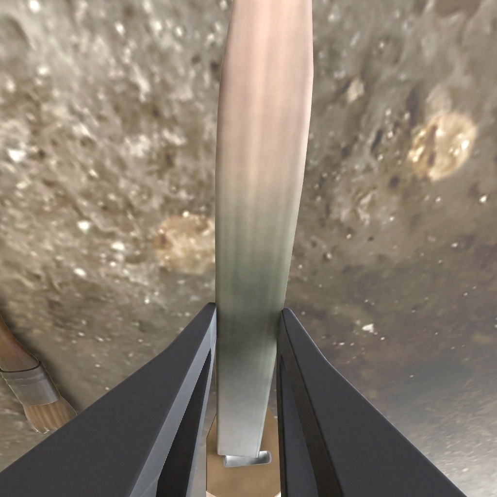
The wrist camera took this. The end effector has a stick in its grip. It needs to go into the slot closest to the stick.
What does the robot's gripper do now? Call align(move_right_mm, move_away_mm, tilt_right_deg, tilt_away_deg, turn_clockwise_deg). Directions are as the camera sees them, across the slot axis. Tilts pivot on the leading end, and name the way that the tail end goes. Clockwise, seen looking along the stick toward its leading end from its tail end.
align(5.4, -1.8, -1, 4, -9)
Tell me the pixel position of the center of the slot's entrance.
(247, 458)
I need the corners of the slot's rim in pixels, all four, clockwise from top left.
(224, 454), (268, 450), (270, 462), (225, 467)
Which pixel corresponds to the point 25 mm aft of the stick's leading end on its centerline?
(239, 431)
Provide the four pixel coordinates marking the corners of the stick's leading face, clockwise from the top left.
(217, 446), (258, 450), (258, 459), (216, 455)
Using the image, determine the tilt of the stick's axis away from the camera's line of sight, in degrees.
21
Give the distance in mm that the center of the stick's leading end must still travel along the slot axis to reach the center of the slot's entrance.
1.3 mm
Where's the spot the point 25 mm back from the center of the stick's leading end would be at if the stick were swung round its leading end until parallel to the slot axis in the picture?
(239, 428)
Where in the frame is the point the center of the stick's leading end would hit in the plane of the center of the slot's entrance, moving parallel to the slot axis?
(237, 454)
